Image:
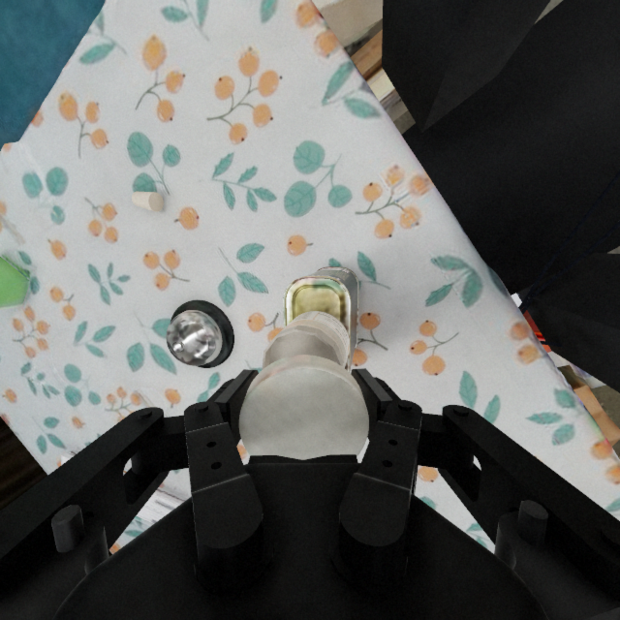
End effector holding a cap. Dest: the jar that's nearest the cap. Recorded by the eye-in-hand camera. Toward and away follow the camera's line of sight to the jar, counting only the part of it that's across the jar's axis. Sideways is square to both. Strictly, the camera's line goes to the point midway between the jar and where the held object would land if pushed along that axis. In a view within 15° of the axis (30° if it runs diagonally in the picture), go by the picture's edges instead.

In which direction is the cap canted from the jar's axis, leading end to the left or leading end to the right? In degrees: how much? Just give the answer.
13° left
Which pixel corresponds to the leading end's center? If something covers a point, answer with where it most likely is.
(304, 410)
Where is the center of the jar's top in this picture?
(300, 369)
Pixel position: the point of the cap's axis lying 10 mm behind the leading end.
(304, 424)
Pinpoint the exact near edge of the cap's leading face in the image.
(330, 359)
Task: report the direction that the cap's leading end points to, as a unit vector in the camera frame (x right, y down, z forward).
[-0.01, -0.25, 0.97]
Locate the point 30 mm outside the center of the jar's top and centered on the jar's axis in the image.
(284, 395)
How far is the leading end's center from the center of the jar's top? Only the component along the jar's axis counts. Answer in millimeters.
37 mm
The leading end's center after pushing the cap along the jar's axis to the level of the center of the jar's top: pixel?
(320, 375)
